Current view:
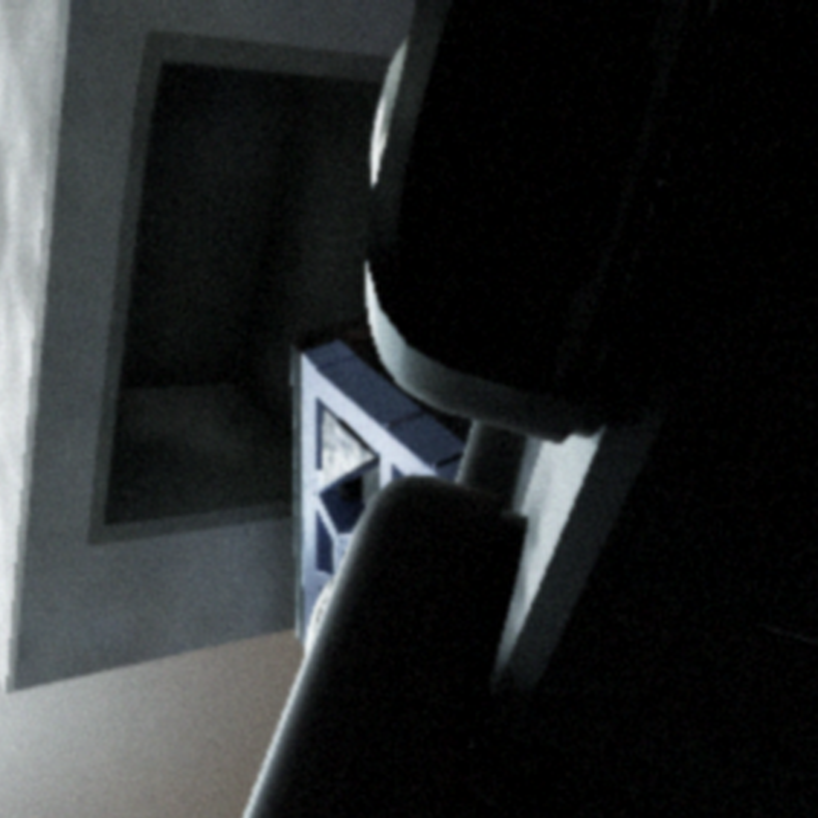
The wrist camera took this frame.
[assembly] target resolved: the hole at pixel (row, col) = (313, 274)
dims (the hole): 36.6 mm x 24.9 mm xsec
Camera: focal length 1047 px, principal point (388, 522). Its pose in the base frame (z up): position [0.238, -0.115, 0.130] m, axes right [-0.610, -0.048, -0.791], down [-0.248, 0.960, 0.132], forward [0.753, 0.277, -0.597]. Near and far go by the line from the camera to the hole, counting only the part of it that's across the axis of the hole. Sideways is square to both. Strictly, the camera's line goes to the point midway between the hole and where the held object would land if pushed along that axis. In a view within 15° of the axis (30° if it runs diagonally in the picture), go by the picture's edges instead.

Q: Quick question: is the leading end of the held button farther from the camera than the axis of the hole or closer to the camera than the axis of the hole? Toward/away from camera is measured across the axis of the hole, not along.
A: Farther
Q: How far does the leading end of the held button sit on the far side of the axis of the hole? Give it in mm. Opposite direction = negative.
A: 21
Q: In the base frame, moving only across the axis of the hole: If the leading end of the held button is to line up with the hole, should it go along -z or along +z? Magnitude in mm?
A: 15 mm +z
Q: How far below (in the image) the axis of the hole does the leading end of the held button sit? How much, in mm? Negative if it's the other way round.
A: 3
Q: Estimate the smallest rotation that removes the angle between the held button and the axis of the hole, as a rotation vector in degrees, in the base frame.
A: [0, 0, 0]
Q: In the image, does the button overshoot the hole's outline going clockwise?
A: No.
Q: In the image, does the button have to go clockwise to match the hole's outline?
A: Yes.
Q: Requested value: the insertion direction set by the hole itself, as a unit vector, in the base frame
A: [0.95, -0.31, 0.00]
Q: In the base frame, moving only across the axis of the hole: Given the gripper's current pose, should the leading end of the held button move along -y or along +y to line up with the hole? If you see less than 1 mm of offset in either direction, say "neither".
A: -y
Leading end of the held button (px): (391, 464)
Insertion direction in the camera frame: [-0.56, -0.53, 0.63]
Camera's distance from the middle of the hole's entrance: 8.5 cm
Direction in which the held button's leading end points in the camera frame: [-0.57, -0.53, 0.63]
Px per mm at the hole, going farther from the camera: 10.1
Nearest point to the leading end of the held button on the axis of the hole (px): (281, 318)
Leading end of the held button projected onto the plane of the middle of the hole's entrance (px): (385, 458)
